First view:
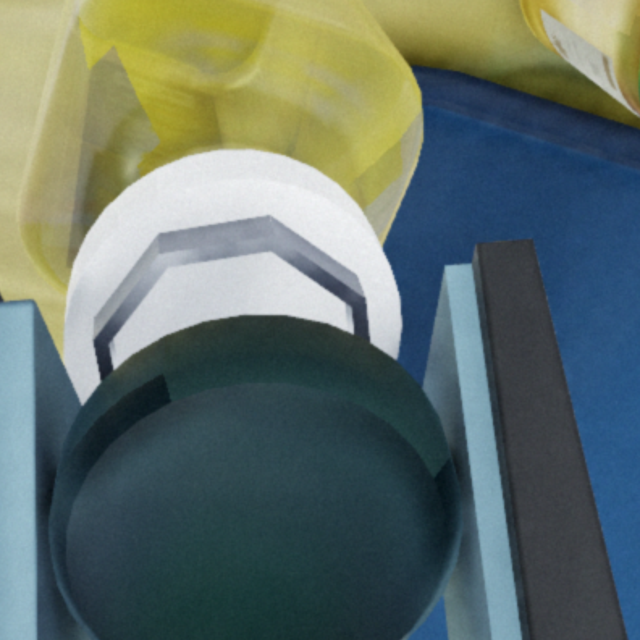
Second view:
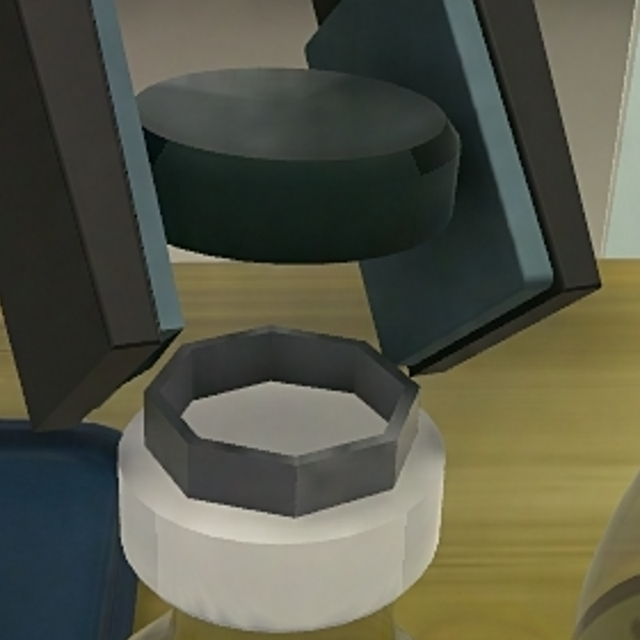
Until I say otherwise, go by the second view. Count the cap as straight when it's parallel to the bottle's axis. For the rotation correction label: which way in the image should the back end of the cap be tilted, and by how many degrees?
Left, 3°

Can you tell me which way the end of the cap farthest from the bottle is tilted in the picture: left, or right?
Right

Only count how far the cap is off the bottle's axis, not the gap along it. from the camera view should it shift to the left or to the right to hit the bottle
to the right

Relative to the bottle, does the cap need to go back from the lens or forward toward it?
Forward toward the lens, 2 mm.

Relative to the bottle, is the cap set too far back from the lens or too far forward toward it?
Too far back from the lens, 2 mm.
